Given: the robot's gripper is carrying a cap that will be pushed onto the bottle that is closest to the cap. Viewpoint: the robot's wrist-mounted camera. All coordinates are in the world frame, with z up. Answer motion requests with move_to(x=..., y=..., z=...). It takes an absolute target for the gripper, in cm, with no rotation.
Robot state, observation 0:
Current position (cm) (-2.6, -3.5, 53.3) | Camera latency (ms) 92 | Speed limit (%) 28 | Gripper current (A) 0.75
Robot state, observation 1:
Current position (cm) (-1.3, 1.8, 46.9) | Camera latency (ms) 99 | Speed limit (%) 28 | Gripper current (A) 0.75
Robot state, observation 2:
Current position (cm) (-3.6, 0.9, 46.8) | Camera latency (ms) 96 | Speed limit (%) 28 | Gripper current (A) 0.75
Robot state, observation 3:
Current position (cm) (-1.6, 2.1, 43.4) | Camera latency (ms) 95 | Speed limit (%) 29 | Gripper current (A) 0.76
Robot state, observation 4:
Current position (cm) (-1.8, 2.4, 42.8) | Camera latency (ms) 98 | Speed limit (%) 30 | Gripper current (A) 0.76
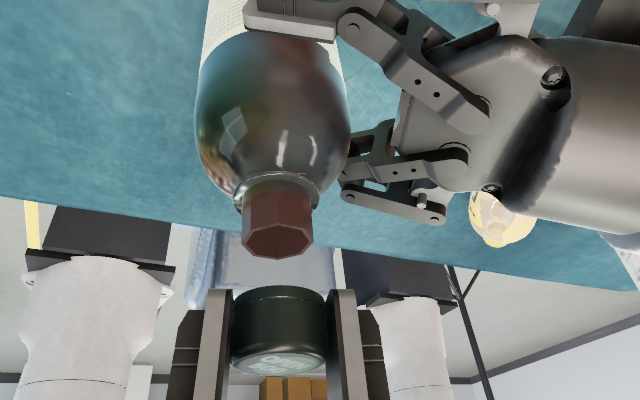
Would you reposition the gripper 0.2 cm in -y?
move_to(x=-1.8, y=2.2, z=42.8)
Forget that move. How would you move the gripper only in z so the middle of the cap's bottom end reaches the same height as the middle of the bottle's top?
move_to(x=-1.8, y=2.4, z=40.8)
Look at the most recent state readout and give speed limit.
30%
